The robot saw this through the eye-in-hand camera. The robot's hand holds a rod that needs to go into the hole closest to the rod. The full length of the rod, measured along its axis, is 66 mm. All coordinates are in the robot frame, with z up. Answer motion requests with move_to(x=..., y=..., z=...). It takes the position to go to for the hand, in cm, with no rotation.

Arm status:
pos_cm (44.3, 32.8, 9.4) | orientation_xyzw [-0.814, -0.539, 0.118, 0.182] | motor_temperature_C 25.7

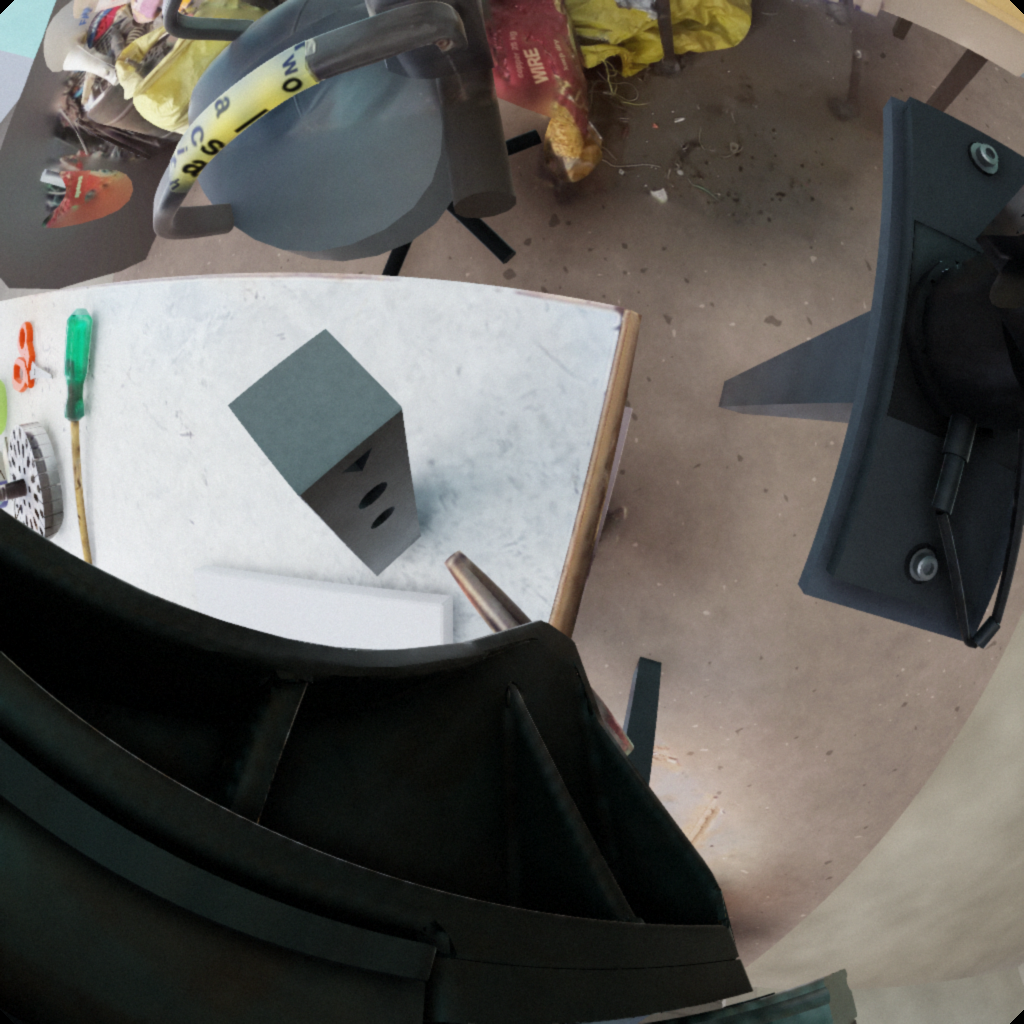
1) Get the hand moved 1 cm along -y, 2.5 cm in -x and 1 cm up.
move_to(x=41.8, y=31.8, z=10.4)
